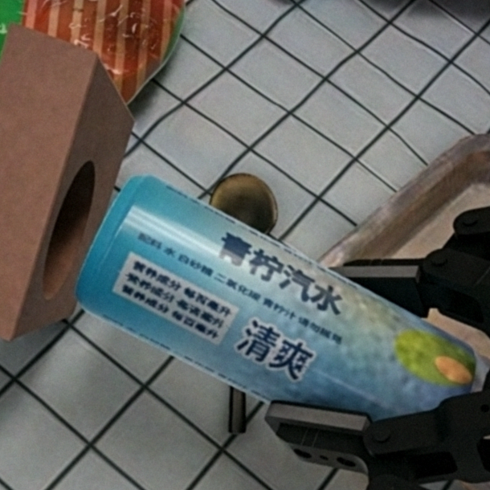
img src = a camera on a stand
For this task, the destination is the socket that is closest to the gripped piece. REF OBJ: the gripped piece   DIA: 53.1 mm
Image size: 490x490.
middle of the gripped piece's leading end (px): (104, 236)
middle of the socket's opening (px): (70, 231)
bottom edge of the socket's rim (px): (48, 299)
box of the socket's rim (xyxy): [42, 160, 95, 299]
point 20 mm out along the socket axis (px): (119, 249)
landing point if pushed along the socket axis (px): (61, 221)
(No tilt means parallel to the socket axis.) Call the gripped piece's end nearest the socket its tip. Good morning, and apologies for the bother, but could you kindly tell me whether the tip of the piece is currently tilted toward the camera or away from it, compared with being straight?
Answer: Toward
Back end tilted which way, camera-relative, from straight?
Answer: Away from the camera.
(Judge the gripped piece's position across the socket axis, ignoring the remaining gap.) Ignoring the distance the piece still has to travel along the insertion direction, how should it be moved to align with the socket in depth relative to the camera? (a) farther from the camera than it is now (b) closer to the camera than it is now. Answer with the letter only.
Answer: a
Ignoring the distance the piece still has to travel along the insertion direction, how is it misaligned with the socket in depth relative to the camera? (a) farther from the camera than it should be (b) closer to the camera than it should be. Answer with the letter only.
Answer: b
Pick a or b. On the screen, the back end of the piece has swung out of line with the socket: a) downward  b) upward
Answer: a
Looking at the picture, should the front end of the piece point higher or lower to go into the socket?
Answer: lower
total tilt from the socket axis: 8 degrees
